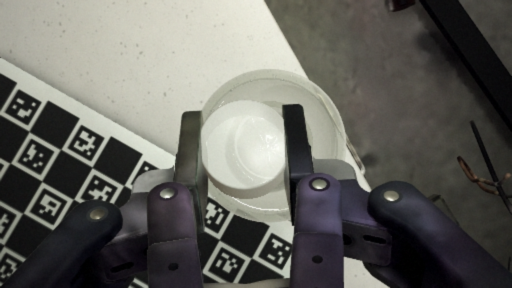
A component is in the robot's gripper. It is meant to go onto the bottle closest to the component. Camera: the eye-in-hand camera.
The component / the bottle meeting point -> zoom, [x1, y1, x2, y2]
[160, 20, 420, 280]
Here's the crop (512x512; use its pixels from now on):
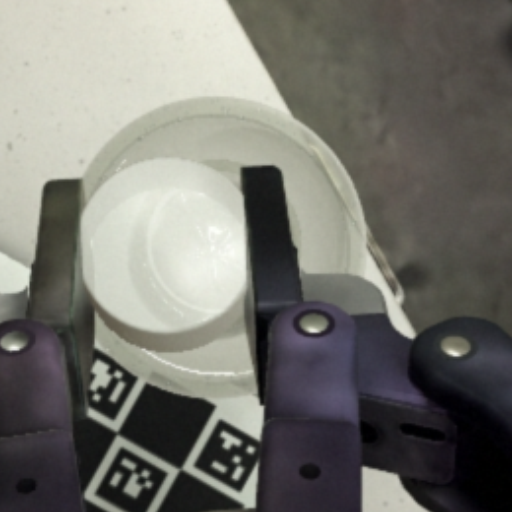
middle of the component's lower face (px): [169, 268]
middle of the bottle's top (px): [217, 243]
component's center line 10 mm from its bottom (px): [168, 254]
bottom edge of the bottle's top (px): [217, 329]
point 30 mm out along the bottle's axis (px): [218, 240]
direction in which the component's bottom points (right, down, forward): [0.02, 0.26, 0.97]
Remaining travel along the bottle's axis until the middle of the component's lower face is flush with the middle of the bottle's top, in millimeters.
Can't tell exactly from nearly end-on: probably 8 to 32 mm. A side view would settle it.
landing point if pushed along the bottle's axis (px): [173, 268]
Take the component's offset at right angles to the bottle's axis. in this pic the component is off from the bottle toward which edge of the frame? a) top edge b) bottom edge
b
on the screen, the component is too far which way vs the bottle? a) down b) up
a
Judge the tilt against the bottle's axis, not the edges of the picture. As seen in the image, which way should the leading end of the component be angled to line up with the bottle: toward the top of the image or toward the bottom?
top
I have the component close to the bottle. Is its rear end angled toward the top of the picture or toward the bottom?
Top
